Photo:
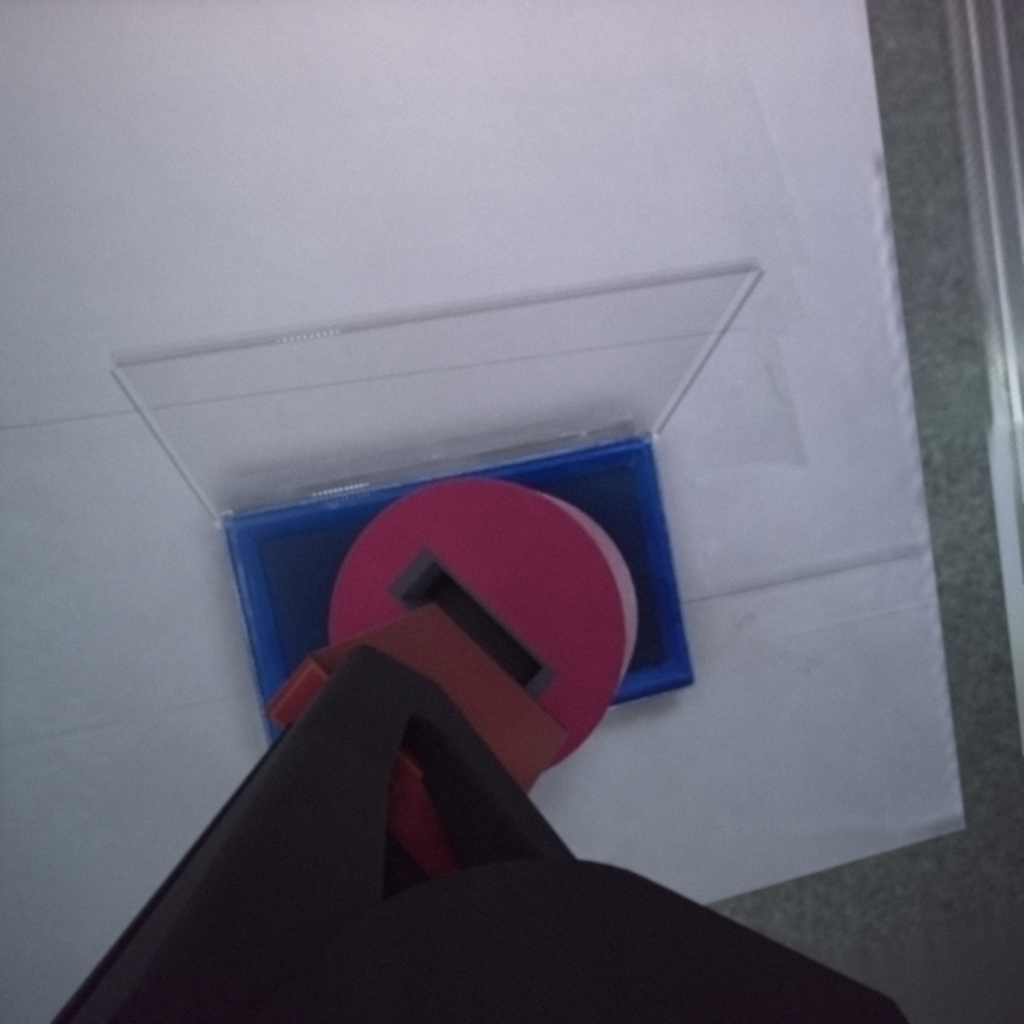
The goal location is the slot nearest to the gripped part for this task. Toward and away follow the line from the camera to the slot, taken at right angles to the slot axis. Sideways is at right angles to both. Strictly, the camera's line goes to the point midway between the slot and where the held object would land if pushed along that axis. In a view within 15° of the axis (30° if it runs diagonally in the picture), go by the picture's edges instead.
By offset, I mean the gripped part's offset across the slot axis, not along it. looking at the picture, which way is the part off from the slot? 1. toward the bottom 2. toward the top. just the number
1

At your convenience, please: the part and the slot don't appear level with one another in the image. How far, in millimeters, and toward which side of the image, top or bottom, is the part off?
Toward the bottom, 10.3 mm

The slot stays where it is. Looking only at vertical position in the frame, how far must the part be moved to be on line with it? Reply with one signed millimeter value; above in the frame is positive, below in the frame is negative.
+10.3 mm

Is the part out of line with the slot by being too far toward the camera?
Yes

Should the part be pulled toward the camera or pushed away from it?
pushed

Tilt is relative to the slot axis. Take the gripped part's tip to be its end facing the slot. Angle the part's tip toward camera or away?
away

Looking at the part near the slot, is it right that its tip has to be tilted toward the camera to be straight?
No

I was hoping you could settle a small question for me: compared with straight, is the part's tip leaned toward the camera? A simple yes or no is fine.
Yes

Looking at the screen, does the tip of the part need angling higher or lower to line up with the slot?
Lower

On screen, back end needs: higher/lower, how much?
Higher, 2°
